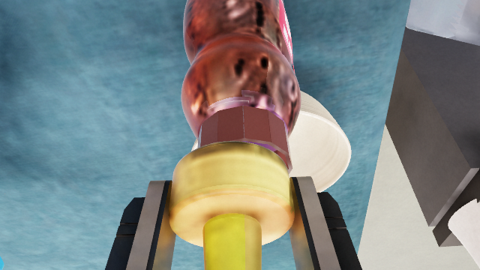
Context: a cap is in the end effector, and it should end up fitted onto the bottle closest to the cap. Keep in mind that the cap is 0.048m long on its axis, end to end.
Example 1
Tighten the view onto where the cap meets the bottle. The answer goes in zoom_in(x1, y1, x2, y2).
zoom_in(140, 70, 340, 270)
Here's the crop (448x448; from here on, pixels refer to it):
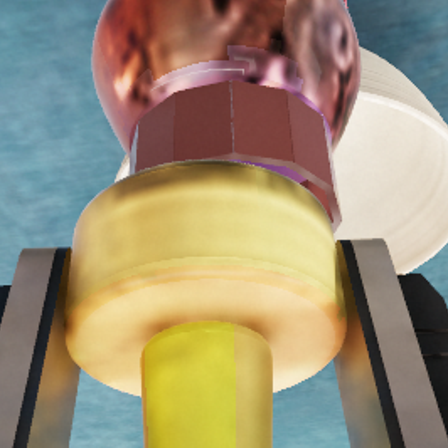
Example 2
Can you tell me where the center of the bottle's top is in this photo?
x=233, y=223
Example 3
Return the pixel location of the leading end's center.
x=203, y=237
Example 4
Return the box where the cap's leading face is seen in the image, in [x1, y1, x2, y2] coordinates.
[75, 154, 331, 302]
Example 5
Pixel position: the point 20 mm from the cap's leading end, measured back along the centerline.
x=206, y=352
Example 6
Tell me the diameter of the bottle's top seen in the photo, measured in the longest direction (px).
215
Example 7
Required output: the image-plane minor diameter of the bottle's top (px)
124
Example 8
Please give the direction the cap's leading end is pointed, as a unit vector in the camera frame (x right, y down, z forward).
[-0.04, -0.74, 0.67]
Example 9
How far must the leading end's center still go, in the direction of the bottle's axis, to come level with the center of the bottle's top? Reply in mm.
2.6 mm
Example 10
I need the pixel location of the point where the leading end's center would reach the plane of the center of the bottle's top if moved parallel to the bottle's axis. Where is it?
x=203, y=224
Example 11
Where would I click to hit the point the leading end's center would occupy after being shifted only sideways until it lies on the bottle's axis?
x=234, y=236
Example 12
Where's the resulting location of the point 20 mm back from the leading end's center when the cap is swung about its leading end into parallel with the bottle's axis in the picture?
x=205, y=353
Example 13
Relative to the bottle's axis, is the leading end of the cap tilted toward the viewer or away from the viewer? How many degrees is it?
1° away
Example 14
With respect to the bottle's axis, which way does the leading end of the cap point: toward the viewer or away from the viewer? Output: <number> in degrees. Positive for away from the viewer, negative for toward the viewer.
+1
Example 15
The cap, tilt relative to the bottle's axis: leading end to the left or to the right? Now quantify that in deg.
0°
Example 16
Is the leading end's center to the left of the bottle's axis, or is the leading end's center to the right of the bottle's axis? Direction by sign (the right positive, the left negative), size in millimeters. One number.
-4.9
